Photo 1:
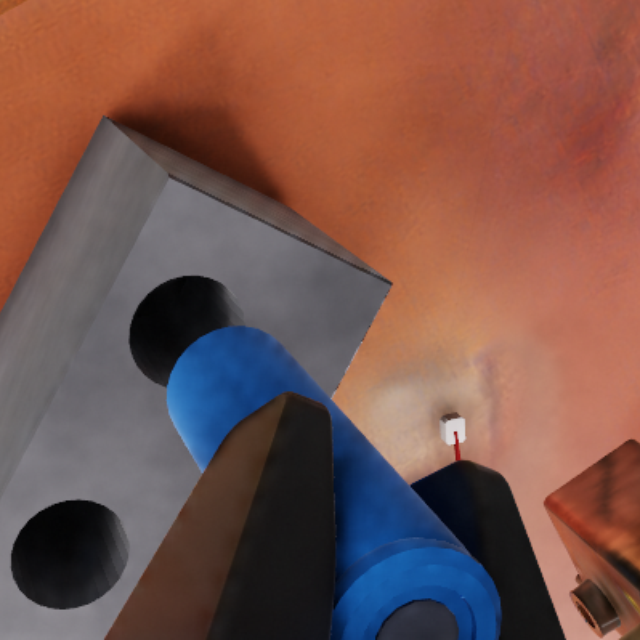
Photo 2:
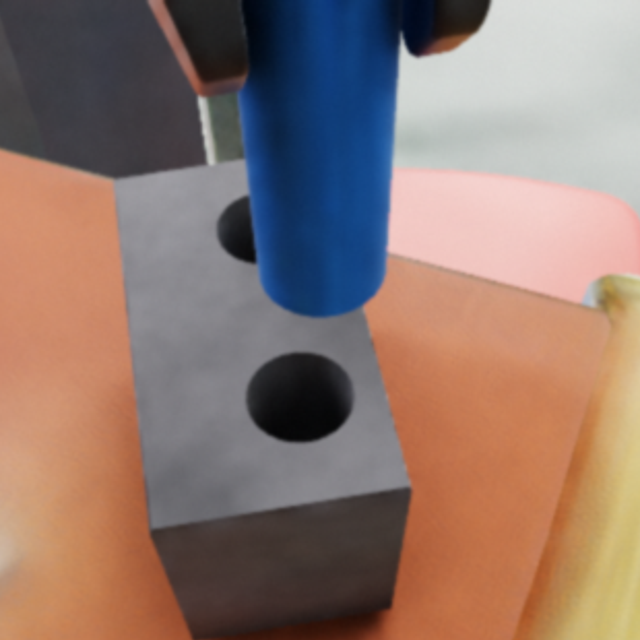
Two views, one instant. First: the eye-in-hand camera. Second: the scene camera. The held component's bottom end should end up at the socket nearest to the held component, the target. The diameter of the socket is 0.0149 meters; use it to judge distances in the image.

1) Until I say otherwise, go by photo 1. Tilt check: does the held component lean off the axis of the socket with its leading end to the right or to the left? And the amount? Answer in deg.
0.1° left

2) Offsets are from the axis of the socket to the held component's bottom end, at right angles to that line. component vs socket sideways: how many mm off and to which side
1.8 mm, left

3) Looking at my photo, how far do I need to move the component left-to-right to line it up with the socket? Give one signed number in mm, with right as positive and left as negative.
+1.8 mm

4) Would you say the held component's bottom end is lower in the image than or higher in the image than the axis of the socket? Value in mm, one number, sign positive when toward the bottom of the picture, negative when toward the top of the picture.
-2.9

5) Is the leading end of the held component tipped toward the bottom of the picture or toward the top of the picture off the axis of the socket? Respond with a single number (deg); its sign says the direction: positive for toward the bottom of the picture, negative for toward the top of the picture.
-1.1

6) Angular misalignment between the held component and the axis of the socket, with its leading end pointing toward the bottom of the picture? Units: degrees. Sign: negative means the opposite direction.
-1.1
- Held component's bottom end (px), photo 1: (229, 386)
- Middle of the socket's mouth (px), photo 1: (188, 332)
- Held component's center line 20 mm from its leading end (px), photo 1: (288, 466)
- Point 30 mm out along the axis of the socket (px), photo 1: (256, 423)
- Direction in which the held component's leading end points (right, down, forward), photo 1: [-0.33, -0.23, 0.92]
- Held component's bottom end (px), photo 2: (322, 272)
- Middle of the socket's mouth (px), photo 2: (299, 396)
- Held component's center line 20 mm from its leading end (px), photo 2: (318, 122)
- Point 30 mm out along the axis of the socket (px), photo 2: (292, 240)
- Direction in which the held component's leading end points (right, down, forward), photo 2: [0.07, 0.48, 0.88]
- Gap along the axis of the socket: 26.0 mm
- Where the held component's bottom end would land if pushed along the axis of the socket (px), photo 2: (323, 402)
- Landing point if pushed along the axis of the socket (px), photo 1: (173, 312)

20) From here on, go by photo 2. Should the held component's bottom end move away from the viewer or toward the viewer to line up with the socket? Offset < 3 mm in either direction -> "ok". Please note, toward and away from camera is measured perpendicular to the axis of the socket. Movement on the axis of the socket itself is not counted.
ok

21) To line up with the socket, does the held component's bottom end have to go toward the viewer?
No
